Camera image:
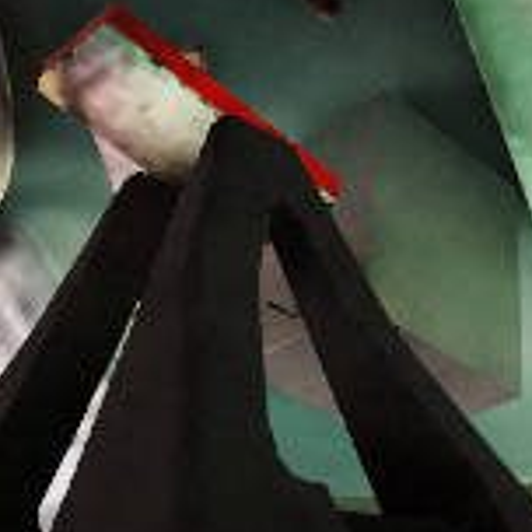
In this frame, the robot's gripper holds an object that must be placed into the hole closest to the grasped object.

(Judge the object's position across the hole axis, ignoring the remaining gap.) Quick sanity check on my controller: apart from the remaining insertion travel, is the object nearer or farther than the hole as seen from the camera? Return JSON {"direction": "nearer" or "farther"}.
{"direction": "nearer"}
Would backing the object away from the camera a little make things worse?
No
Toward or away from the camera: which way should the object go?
Away from the camera
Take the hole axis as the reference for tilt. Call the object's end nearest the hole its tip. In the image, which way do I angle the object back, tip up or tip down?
Tip up
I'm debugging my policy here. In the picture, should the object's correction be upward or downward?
Downward
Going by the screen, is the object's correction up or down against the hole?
The correction is down on the screen.
